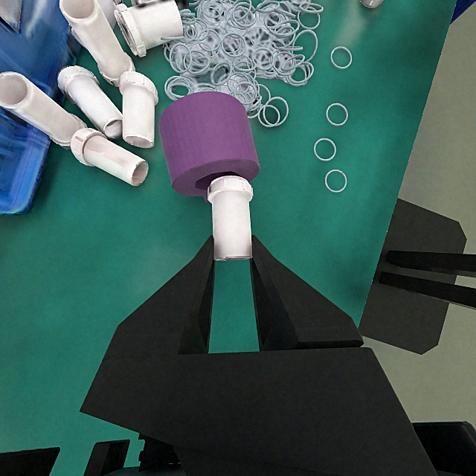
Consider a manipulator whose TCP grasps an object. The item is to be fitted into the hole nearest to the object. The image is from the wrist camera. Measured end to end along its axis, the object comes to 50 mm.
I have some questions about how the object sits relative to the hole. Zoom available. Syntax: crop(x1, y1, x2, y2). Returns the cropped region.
crop(140, 140, 290, 290)
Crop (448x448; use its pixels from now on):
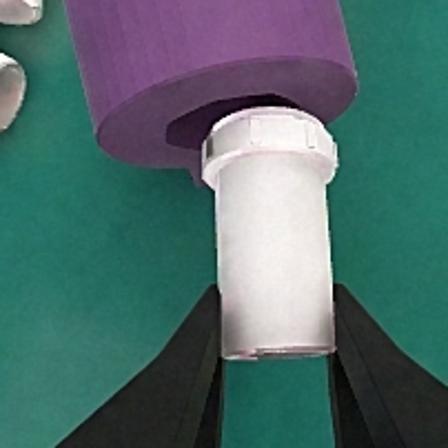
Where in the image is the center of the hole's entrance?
(232, 124)
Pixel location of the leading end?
(267, 135)
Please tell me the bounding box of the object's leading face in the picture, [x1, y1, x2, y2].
[209, 104, 325, 160]
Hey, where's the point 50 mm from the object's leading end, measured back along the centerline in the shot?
(279, 353)
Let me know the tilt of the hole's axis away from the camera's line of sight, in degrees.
71°
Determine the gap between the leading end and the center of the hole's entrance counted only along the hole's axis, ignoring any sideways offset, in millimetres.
4.1 mm
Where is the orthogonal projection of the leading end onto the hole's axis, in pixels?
(236, 142)
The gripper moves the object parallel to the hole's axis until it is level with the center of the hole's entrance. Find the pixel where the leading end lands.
(263, 118)
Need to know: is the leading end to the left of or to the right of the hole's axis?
right
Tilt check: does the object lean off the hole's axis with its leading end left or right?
right
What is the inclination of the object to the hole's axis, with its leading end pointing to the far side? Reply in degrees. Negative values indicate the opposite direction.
10
